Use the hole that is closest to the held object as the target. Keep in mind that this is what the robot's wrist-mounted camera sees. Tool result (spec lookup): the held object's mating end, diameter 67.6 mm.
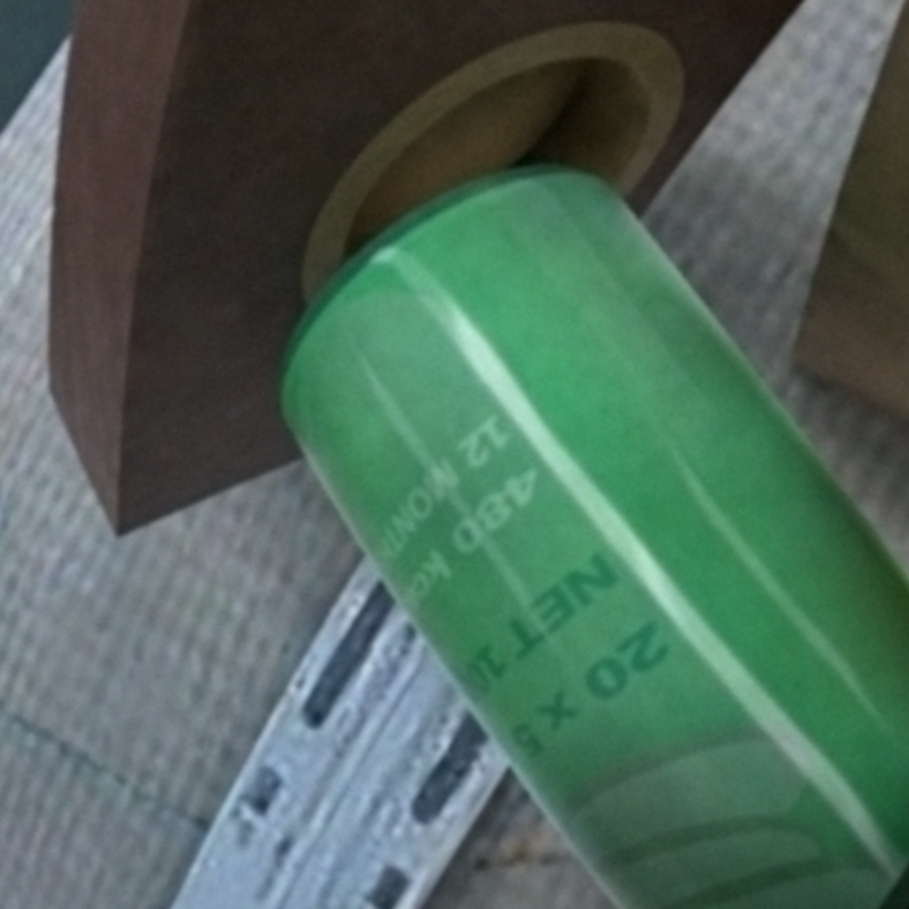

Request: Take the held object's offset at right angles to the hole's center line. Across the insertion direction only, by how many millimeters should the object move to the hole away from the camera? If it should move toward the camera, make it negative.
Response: +14.2 mm
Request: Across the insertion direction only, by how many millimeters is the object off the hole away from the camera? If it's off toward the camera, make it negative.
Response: -14.2 mm
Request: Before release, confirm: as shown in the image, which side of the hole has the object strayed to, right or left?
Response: Left
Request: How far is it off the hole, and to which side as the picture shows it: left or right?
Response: 19.1 mm to the left
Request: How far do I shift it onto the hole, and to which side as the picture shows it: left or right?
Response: 19.1 mm to the right
